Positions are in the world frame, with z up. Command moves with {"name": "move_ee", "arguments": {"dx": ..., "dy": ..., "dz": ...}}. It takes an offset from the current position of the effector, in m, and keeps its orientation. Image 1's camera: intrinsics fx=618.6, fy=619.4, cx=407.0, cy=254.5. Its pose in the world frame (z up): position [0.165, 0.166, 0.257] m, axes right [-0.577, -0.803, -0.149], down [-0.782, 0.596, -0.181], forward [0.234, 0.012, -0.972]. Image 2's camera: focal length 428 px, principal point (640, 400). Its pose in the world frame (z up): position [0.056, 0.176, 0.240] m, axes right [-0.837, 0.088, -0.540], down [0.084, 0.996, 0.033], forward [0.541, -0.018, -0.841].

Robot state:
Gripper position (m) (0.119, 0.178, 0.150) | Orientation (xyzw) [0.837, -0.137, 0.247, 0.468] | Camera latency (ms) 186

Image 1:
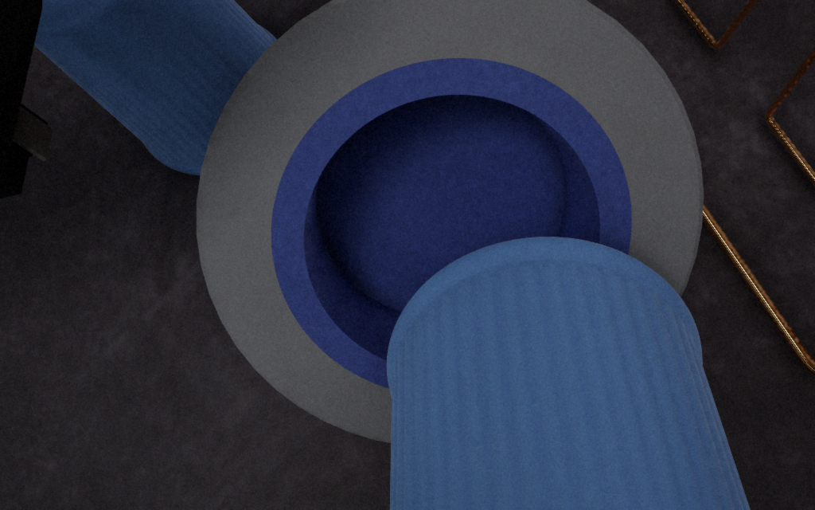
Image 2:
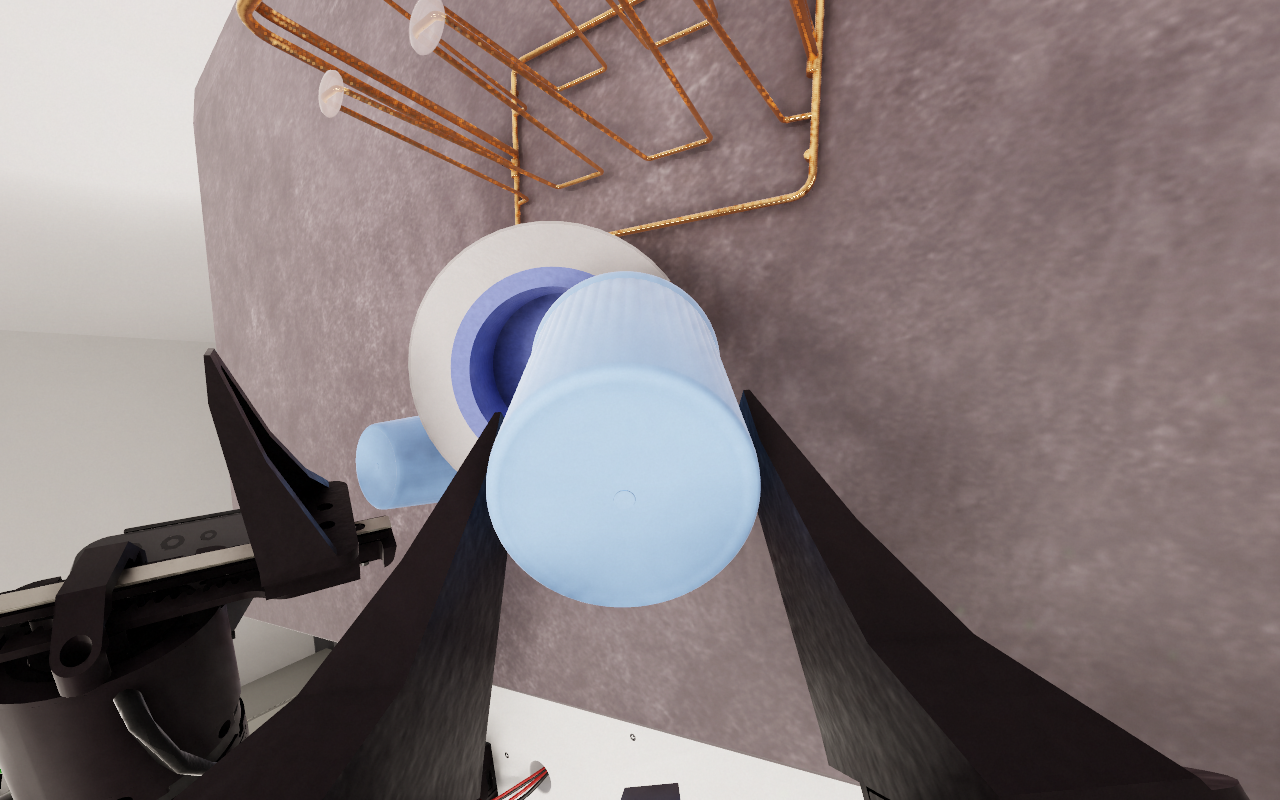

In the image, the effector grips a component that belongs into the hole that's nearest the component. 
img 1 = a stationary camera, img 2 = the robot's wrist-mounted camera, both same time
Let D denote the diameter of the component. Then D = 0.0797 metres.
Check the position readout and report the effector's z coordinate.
0.150

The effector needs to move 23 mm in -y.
{"name": "move_ee", "arguments": {"dx": 0.000, "dy": -0.023, "dz": 0.000}}

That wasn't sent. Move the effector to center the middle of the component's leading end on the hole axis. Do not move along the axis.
{"name": "move_ee", "arguments": {"dx": 0.029, "dy": 0.002, "dz": 0.018}}
